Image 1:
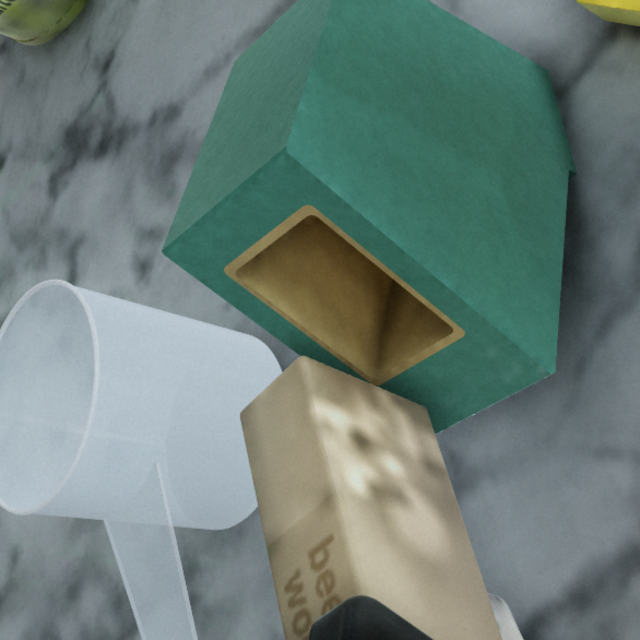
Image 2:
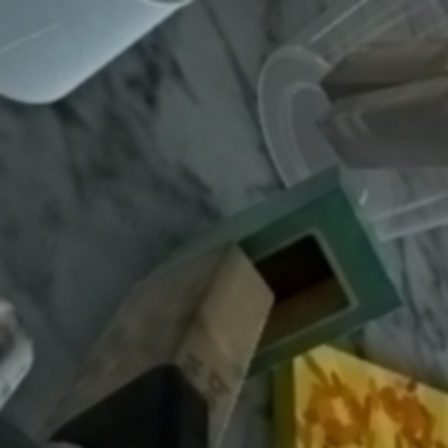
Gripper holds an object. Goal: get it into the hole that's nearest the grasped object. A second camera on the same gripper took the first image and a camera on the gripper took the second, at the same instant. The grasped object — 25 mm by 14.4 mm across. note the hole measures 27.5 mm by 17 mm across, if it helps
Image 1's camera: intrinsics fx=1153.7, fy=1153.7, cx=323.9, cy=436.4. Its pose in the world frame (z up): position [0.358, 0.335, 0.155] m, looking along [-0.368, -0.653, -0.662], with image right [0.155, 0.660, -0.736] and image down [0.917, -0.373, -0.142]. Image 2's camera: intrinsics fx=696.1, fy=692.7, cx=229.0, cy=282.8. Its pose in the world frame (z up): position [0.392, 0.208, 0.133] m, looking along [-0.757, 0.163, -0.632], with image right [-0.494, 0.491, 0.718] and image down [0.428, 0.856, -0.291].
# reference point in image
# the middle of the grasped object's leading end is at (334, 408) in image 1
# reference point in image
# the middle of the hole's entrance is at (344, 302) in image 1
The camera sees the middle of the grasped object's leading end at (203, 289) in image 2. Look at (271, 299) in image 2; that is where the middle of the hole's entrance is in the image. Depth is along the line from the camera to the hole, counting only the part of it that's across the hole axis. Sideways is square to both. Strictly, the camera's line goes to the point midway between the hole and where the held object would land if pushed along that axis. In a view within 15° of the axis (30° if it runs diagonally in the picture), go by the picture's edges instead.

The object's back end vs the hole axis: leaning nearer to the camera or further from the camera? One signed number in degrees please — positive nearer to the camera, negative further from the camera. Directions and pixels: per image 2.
-22
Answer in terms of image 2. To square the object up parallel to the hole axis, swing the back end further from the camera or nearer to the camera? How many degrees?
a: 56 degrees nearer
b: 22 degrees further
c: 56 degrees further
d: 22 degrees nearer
d
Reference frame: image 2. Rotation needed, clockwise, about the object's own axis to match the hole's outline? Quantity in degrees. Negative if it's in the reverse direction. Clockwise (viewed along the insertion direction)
1
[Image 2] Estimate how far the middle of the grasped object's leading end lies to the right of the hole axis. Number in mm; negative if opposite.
-13.1
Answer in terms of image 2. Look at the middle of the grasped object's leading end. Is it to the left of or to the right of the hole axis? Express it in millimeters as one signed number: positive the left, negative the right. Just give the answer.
13.1
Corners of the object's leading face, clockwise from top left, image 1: (236, 412), (300, 351), (427, 405), (363, 459)
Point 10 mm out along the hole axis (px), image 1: (332, 354)
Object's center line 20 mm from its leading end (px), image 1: (364, 523)
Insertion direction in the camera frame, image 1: [0.17, -0.77, 0.61]
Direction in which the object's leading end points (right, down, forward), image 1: [-0.20, -0.78, 0.59]
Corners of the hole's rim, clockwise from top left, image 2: (193, 293), (312, 232), (352, 305), (234, 362)
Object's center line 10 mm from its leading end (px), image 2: (187, 320)
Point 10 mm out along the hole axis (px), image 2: (267, 314)
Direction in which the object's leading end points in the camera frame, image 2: [0.27, -0.57, 0.78]
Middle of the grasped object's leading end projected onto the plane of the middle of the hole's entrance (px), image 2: (211, 277)
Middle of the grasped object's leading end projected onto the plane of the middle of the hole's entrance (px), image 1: (343, 365)
